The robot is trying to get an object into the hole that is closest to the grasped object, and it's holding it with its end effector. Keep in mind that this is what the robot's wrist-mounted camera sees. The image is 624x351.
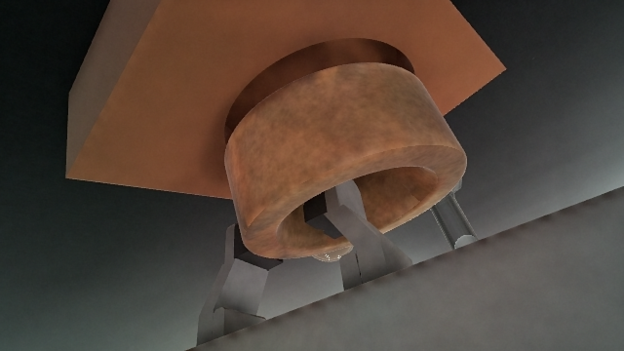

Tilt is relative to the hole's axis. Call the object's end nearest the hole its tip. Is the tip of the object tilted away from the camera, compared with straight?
No
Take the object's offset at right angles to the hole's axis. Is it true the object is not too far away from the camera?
Yes
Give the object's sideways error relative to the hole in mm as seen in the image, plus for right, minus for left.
-1.3 mm
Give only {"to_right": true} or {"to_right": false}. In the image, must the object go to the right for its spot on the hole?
{"to_right": true}
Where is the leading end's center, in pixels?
(327, 141)
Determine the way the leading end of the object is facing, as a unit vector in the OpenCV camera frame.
[-0.30, -0.84, 0.45]
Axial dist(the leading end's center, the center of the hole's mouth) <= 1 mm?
no
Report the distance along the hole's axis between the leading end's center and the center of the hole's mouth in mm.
11.8 mm
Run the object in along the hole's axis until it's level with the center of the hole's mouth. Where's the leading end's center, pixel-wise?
(318, 117)
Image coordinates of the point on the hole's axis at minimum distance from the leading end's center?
(333, 145)
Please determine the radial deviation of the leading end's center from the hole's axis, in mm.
4.5 mm
